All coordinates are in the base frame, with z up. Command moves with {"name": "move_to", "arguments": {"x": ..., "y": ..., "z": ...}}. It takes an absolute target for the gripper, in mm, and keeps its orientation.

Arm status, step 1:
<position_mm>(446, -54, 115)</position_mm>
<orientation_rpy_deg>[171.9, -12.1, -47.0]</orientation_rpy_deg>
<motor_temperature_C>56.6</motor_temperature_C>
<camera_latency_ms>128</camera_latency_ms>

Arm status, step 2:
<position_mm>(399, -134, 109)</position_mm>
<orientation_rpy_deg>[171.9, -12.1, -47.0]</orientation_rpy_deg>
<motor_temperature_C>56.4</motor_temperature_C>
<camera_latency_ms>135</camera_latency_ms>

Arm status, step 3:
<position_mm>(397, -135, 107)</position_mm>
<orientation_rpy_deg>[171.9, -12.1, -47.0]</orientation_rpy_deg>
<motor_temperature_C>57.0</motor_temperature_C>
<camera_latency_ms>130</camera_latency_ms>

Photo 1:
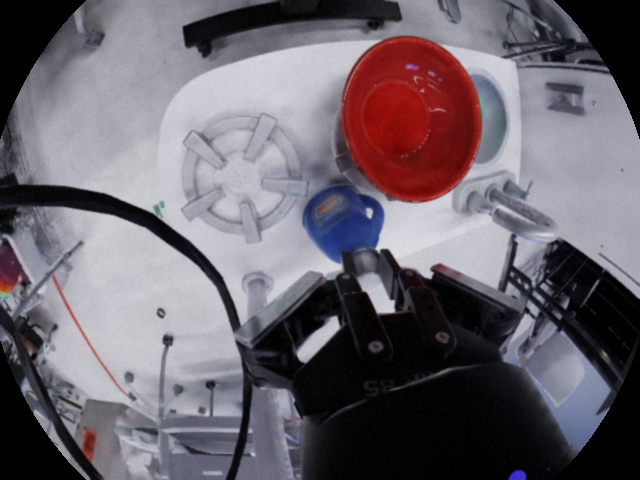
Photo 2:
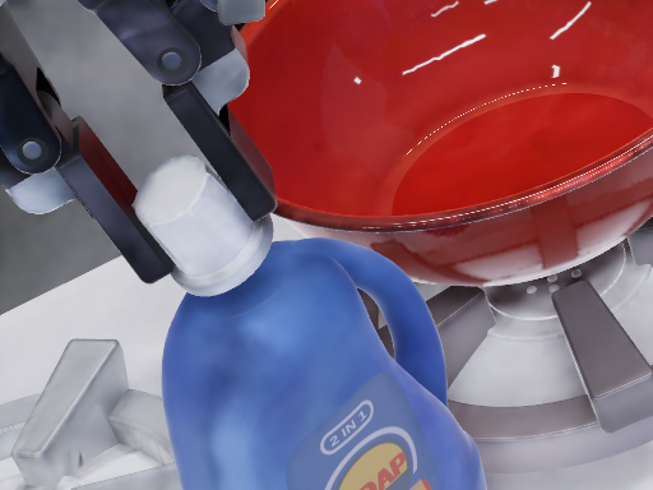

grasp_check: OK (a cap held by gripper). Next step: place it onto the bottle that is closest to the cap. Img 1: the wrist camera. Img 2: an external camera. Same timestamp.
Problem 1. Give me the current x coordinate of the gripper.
397 mm
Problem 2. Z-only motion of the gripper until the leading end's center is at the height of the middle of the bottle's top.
{"name": "move_to", "arguments": {"x": 397, "y": -135, "z": 96}}
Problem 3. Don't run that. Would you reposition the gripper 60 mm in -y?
{"name": "move_to", "arguments": {"x": 397, "y": -195, "z": 107}}
